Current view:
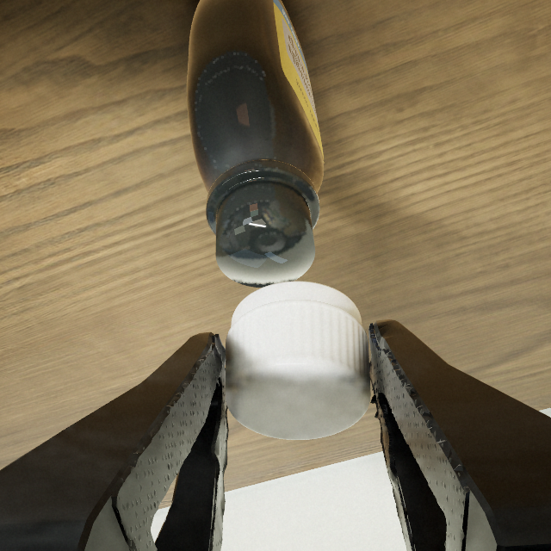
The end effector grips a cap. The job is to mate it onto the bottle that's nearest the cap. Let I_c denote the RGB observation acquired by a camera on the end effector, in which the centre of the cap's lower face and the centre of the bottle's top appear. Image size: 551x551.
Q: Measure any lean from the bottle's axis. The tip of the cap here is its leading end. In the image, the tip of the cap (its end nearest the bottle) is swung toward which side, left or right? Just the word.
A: right

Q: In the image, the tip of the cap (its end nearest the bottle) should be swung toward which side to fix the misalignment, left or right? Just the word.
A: left

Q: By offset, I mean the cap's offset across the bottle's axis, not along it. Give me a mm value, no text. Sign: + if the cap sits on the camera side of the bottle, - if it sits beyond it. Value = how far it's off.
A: -2.7

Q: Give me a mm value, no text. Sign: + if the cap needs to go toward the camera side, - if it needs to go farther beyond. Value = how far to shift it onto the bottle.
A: 2.7

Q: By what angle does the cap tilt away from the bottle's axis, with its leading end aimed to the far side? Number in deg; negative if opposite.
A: 1

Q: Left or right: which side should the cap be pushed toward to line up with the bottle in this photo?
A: left

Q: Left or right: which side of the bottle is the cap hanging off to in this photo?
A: right

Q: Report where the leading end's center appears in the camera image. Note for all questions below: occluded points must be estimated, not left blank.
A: (296,324)

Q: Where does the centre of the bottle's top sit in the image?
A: (265,255)

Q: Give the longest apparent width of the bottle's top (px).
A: 100 px

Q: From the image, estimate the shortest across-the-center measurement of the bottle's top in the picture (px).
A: 69 px

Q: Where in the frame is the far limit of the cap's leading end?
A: (298,362)

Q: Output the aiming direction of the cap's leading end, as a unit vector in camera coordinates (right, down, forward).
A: [0.01, -0.72, 0.69]

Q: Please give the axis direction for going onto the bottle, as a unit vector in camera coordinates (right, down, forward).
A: [-0.05, -0.74, 0.67]

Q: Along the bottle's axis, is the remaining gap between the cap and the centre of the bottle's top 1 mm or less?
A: No

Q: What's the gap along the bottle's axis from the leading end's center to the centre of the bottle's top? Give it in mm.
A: 19.6 mm

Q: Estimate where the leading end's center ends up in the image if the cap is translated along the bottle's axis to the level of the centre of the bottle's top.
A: (290,260)
